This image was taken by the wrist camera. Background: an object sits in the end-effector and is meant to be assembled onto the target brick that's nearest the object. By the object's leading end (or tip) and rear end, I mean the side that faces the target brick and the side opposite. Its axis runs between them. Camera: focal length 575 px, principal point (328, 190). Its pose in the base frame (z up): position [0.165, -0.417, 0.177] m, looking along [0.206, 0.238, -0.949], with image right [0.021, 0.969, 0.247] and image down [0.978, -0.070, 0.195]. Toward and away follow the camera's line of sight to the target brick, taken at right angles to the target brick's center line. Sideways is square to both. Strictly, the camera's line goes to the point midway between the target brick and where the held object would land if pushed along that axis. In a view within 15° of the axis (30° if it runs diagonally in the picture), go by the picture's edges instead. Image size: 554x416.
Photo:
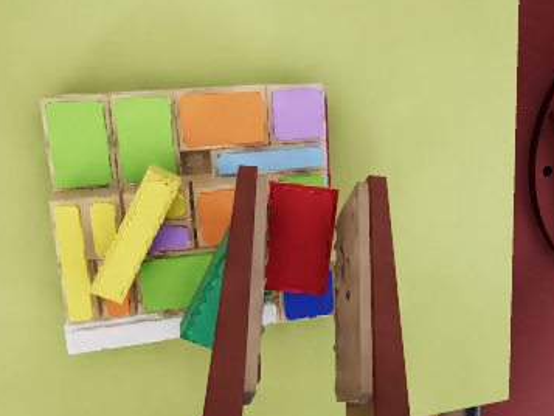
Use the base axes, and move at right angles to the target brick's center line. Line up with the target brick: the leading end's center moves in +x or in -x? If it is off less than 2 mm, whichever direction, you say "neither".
+x
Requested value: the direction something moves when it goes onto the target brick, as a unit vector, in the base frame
[0.00, 0.00, -1.00]
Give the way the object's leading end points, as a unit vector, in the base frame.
[0.15, 0.10, -0.98]
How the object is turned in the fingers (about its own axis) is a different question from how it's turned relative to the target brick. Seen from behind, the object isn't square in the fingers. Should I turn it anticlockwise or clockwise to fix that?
anticlockwise
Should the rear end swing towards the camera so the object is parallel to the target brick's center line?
no
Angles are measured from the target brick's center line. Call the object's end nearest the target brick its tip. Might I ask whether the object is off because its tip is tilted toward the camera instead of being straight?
No
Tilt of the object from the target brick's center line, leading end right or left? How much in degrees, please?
right, 2.4°
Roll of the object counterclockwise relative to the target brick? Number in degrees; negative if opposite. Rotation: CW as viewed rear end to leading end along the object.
18.9
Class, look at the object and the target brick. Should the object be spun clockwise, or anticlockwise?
clockwise
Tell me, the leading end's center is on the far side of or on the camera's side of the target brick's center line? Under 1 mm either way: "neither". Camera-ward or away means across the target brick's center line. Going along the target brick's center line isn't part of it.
camera's side
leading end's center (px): (293, 233)
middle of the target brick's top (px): (238, 295)
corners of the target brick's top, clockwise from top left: (239, 230), (290, 252), (237, 357), (185, 339)
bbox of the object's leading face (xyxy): [254, 179, 332, 286]
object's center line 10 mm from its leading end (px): (297, 239)
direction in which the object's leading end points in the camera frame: [-0.14, -0.06, 0.99]
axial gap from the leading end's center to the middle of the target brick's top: 5 mm
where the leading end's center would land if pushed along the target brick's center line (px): (290, 228)
